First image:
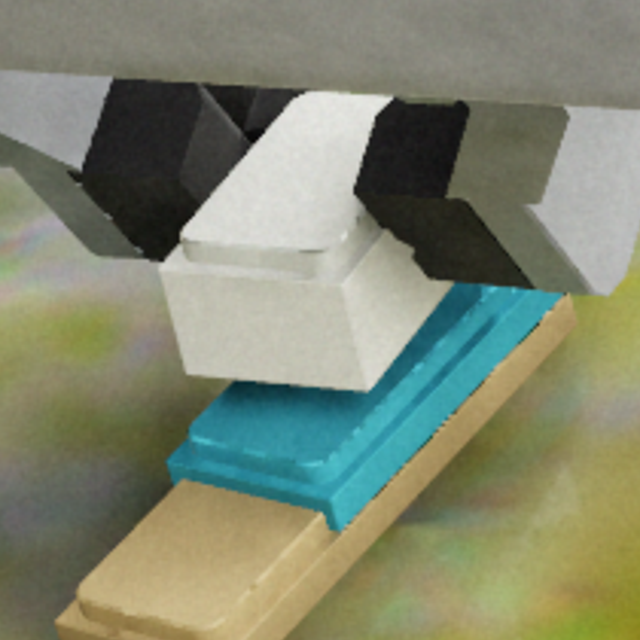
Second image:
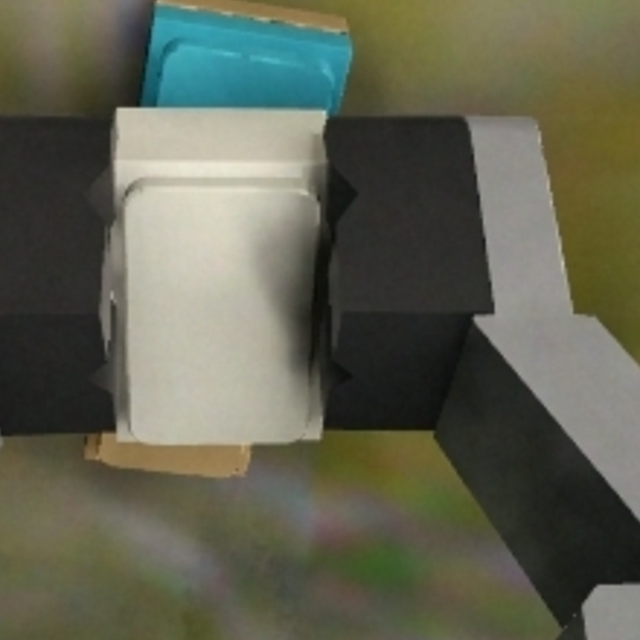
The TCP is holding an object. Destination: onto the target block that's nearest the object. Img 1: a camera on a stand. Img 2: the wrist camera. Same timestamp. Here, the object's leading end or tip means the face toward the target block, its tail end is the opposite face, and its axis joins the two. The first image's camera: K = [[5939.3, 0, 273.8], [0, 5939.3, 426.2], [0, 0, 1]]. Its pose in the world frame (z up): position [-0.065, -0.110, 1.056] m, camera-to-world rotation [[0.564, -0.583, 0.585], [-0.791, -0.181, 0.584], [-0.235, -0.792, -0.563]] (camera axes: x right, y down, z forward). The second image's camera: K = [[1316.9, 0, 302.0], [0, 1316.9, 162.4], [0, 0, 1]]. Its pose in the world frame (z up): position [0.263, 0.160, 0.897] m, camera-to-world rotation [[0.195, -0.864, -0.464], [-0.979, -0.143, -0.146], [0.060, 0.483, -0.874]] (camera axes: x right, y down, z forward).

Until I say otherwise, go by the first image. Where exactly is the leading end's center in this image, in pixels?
(346, 297)

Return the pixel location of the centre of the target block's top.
(358, 337)

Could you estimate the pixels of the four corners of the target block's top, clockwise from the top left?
(393, 213), (538, 242), (321, 469), (175, 435)

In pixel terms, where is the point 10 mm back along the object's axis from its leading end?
(319, 185)

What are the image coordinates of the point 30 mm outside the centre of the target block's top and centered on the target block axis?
(266, 10)

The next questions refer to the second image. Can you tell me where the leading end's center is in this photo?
(219, 245)

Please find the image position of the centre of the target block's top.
(220, 219)

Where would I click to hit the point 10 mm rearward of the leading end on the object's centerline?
(220, 312)

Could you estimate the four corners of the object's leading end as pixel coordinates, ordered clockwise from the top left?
(116, 106), (325, 108), (312, 369), (122, 370)

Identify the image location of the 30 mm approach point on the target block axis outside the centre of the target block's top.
(223, 471)

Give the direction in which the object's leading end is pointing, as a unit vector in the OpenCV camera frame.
[-0.06, -0.43, 0.90]

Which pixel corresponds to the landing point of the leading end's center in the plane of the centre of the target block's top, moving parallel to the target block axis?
(219, 220)

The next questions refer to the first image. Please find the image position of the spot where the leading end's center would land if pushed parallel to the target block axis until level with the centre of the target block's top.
(357, 337)

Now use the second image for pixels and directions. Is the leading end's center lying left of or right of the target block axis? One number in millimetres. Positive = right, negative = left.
0

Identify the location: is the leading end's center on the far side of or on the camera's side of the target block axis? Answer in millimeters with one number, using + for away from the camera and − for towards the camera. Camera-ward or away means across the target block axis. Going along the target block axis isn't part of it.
0

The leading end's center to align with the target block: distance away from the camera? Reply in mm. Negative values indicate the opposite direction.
0

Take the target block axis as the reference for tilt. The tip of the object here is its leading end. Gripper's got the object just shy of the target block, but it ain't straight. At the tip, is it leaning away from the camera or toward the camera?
Away

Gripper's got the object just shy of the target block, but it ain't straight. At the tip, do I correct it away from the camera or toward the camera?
Toward

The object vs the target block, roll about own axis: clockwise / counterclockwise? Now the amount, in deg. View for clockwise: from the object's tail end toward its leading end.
counterclockwise, 9°

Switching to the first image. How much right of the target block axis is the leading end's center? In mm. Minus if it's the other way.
0
